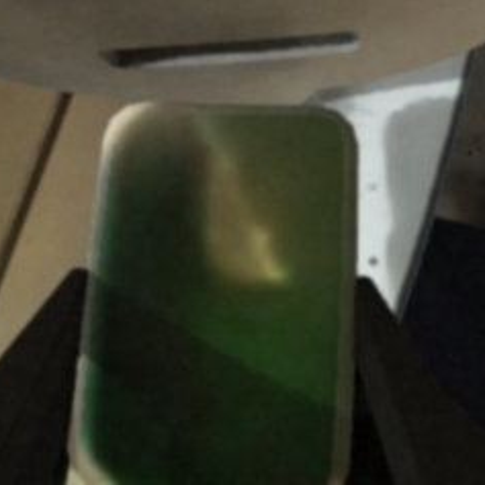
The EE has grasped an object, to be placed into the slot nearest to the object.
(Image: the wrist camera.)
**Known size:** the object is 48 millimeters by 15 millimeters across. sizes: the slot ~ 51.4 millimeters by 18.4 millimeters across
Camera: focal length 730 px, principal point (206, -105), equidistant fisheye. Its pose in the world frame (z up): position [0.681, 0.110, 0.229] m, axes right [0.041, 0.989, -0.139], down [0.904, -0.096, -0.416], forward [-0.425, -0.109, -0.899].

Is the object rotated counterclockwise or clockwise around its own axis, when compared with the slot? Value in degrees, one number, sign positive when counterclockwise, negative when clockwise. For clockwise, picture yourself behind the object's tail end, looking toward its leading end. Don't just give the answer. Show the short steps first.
Across its leading end, its midline runs from (131, 107) to (339, 112)
Matched to the slot, that would run from (131, 107) to (339, 112)
So it's rolled about 0°
So: 0

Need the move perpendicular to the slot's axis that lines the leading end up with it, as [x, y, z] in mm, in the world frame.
[0.0, -0.1, 0.2]

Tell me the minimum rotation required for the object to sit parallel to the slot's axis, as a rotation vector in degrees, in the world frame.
[0, 10, 5]

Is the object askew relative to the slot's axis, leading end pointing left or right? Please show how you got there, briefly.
Leading end at (233, 111)
50 mm back along its center line: (215, 369)
If it were straight, that would be at (246, 364)
The difference has a component of 30.0 px left
At about 5.54 px/mm, that's 30.0 / 5.54 = 5.4 mm
Its tail end leans asin(5.4 / 50) = 6° that way, so its leading end points right
So: Right

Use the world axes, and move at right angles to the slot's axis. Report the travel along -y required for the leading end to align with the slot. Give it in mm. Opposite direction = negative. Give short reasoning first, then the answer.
Move right ≈ -0.1 mm, along [0.00, 1.00, -0.10]
Move farther from the camera ≈ -0.2 mm, along [0.00, -0.10, -1.00]
y: -0.1 × 1.0 + -0.2 × -0.1 = -0.1 mm
So: 0.1

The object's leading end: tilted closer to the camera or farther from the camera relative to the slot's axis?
Farther

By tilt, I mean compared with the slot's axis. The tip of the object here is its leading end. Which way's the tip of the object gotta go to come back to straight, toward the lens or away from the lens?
Toward

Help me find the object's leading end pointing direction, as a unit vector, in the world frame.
[-0.98, 0.09, -0.17]

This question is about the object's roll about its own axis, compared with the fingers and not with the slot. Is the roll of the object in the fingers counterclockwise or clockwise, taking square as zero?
Counterclockwise
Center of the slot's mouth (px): (230, 52)
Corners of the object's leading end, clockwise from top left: (123, 96), (340, 100), (338, 122), (139, 117)
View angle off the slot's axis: 77°
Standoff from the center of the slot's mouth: 11.7 mm
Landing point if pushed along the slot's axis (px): (230, 52)
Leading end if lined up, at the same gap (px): (233, 111)
